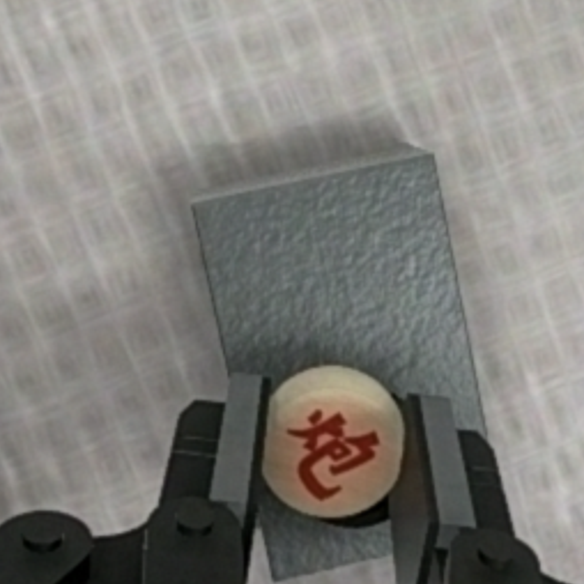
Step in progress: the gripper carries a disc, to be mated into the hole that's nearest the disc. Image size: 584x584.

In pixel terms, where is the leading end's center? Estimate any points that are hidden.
(330, 425)

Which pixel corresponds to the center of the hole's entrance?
(356, 457)

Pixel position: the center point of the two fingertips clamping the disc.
(331, 455)

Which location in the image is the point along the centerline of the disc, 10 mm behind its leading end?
(331, 455)

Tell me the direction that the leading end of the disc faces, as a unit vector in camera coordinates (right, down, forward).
[-0.04, -0.30, 0.95]

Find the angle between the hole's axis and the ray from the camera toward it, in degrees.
19°

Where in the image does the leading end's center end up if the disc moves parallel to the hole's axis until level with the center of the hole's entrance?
(327, 414)

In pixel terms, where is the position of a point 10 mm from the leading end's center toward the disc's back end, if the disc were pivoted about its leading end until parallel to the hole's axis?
(336, 443)

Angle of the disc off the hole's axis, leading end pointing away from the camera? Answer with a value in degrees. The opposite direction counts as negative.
-10

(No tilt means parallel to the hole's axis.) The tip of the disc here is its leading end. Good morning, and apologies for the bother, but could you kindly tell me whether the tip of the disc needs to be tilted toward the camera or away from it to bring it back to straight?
Away

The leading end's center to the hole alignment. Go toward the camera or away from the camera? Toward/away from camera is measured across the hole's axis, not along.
away

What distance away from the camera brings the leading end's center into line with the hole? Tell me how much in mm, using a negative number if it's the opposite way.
9.1
